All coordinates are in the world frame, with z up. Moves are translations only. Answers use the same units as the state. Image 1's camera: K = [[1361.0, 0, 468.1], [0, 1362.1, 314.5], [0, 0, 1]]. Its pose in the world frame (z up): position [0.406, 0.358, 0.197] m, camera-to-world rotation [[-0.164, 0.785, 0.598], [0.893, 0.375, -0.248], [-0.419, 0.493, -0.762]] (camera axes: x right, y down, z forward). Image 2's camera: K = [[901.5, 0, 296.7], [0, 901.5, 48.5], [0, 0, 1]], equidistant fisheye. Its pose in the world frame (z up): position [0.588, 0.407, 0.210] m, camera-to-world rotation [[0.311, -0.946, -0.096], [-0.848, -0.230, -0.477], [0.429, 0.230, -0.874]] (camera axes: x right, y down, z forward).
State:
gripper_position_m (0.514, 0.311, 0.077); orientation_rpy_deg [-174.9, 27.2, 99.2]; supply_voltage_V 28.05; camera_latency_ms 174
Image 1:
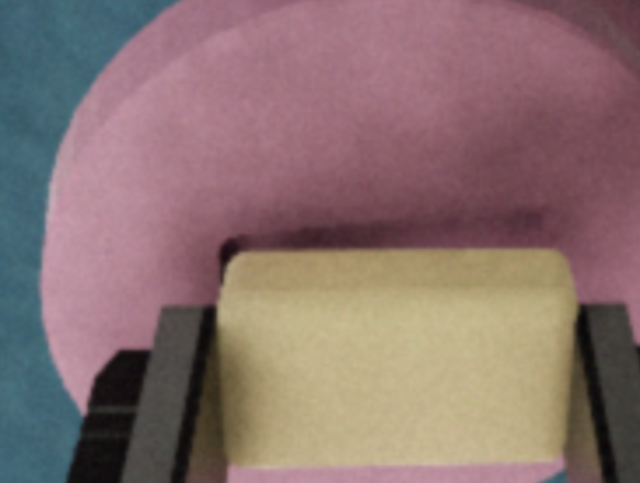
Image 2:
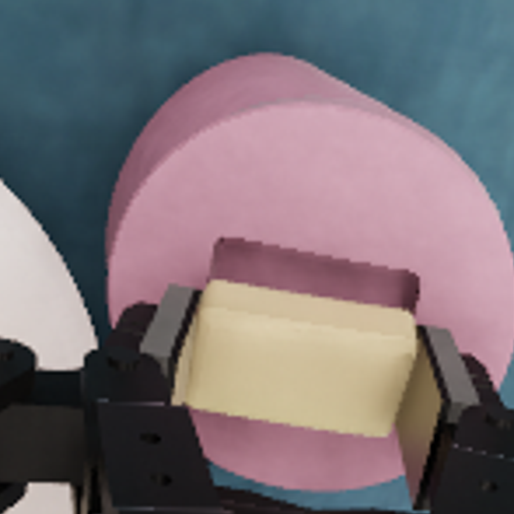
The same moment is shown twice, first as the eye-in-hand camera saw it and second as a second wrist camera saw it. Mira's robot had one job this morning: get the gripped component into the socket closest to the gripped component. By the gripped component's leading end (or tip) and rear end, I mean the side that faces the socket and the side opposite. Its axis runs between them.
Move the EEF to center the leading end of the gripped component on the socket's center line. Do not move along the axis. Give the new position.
(0.517, 0.312, 0.076)
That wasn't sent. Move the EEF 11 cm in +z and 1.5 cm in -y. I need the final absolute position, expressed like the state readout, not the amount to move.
(0.514, 0.296, 0.187)
